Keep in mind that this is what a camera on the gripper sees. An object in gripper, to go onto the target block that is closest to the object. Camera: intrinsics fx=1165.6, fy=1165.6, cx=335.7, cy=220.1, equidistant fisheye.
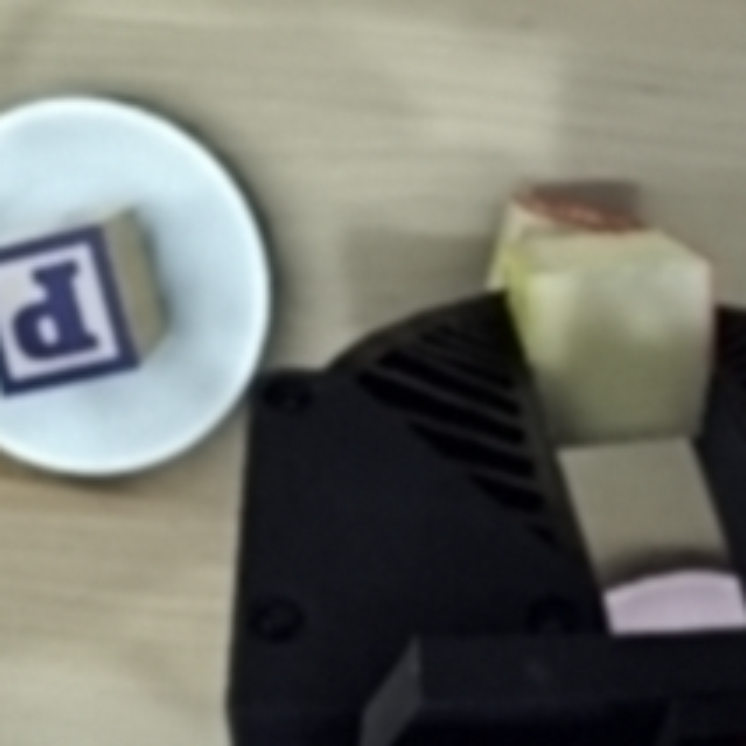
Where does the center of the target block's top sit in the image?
(581, 303)
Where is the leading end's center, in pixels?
(585, 314)
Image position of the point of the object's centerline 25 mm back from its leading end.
(618, 351)
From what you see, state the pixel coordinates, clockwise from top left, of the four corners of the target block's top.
(525, 207), (674, 242), (633, 394), (487, 363)
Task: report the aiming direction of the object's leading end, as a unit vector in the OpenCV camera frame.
[-0.01, -0.17, 0.99]
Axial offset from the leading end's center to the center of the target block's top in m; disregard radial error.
Hard to tell when looking along the axis: about 0.0030 to 0.0270 m. A look from the side would settle it.
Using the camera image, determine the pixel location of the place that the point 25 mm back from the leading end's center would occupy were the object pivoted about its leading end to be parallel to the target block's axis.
(611, 346)
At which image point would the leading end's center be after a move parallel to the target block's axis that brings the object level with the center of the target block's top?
(577, 304)
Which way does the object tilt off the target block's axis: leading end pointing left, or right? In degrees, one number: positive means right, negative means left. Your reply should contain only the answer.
-3
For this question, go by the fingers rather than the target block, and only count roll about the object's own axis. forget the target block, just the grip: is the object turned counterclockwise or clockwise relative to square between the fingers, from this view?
counterclockwise
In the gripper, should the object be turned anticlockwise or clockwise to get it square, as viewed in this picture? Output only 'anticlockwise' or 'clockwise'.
clockwise
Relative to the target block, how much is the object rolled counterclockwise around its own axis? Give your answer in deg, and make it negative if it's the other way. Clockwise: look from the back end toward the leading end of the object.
16
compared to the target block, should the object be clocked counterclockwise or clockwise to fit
clockwise
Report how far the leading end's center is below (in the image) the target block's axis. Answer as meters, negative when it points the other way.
0.0002
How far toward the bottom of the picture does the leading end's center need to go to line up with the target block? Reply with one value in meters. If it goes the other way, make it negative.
-0.0002
